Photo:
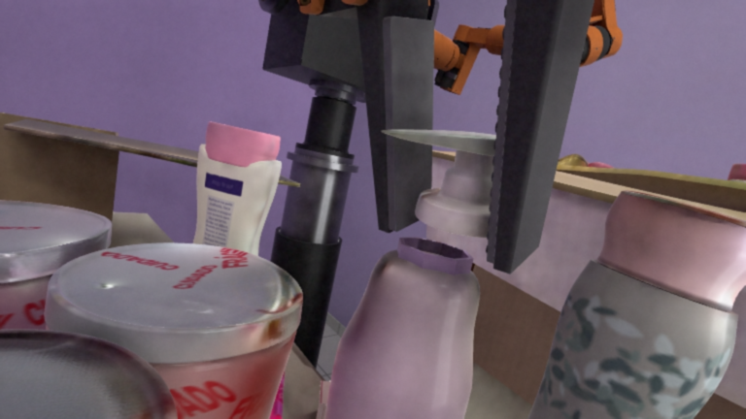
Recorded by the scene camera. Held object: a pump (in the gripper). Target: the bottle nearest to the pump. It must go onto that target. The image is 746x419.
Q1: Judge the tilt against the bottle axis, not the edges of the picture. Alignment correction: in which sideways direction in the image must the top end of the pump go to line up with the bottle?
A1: Right

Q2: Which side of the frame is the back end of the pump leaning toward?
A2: Left

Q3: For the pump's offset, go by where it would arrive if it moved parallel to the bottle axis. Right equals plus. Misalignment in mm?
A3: 6.4 mm

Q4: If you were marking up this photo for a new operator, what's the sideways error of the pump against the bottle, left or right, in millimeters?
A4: Right, 6.4 mm

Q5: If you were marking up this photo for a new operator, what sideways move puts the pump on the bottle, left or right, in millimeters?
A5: Left, 6.4 mm

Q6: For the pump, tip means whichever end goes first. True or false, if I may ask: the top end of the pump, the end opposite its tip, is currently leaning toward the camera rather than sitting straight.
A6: True

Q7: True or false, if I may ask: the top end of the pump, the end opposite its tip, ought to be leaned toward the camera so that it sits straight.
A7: False

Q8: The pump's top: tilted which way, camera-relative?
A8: Toward the camera.

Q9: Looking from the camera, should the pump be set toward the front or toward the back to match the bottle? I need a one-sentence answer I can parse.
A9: It should be set toward the back.
